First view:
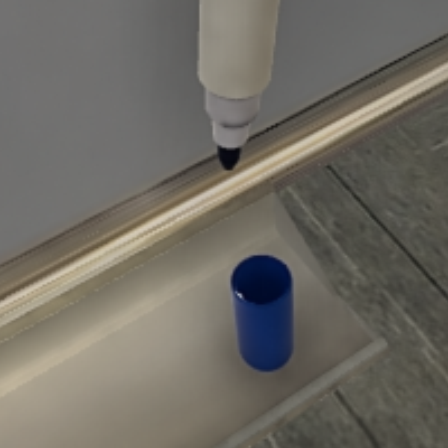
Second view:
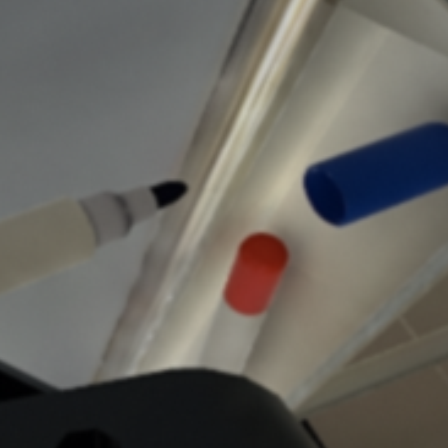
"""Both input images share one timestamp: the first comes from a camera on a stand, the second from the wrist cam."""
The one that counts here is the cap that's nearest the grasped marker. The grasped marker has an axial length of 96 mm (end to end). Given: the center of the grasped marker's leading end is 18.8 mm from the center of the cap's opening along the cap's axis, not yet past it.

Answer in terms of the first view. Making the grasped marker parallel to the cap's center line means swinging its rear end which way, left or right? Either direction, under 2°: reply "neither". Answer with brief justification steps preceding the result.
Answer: Leading end at (228, 168)
30 mm back along its center line: (237, 23)
If it were straight, that would be at (216, 28)
The difference has a component of 21.9 px right
At about 7.09 px/mm, that's 21.9 / 7.09 = 3.1 mm
Its rear end leans asin(3.1 / 30) = 6° that way, so its leading end points left
Answer: left

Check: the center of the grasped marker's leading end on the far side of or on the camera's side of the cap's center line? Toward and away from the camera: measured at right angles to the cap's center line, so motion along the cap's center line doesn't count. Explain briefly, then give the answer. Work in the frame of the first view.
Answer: The first view: leading end at (228, 168), cap at (261, 279)
The second view: leading end at (186, 186), cap at (324, 196)
Let g be the gap along the axis, d the offset away from the first view's camera, and s the offset to the right in the first view
s ≈ -4.2 mm
In the first view it looks 17.8 mm out along the axis: 0.54 g + 0.84 d + 0.02 s = 17.8
In the second view it looks 17.4 mm out along the axis: 0.87 g - 0.11 d - 0.48 s = 17.4
Solving: g = 18.8 mm, d = 9.2 mm
Answer: far side

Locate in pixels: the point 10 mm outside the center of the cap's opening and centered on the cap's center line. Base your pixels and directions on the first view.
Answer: (259, 244)

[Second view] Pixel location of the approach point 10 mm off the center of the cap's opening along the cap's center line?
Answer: (269, 219)

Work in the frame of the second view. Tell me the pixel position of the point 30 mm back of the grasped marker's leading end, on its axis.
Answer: (23, 248)

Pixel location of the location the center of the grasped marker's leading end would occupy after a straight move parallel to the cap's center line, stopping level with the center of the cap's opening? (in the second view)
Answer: (288, 144)

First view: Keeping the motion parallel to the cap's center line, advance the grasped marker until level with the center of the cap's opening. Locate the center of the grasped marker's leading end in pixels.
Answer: (234, 236)
